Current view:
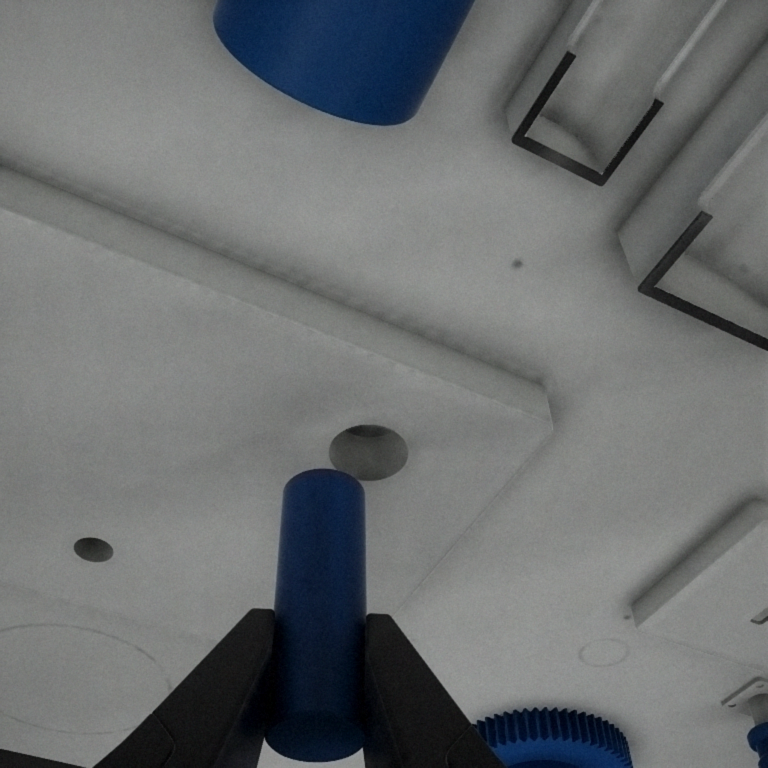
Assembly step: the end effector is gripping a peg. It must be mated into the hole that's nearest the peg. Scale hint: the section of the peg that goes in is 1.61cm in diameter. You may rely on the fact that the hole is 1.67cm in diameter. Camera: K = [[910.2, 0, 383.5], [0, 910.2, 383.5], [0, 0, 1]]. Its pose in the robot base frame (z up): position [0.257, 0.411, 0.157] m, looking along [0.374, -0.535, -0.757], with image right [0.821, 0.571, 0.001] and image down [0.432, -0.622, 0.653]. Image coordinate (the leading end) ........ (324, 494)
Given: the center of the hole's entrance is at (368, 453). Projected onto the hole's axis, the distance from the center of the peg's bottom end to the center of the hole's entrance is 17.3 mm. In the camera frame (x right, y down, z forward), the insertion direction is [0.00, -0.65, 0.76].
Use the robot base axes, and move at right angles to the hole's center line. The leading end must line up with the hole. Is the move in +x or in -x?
+x
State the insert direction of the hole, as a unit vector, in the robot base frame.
[0.00, 0.00, -1.00]
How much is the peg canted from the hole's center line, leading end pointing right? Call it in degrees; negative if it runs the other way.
-1
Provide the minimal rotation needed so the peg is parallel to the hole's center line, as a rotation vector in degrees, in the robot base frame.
[0, -1, 0]
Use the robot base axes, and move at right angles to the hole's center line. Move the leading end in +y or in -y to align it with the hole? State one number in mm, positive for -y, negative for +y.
0
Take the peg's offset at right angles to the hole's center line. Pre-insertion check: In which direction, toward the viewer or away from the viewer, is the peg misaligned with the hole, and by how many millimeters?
Toward the viewer, 6 mm
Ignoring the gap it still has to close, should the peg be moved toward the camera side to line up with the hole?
No
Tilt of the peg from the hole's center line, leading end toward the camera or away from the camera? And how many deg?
1 degree toward
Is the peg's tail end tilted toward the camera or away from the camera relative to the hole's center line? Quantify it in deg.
1 degree away
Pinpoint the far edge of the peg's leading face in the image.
(323, 521)
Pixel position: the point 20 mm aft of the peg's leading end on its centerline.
(320, 579)
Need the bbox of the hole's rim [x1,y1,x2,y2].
[329, 425, 408, 481]
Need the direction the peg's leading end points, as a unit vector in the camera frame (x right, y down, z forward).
[-0.01, -0.67, 0.75]
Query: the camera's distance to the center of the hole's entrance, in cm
19.5 cm
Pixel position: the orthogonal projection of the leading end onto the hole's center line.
(367, 515)
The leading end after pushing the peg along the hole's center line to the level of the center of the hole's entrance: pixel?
(328, 432)
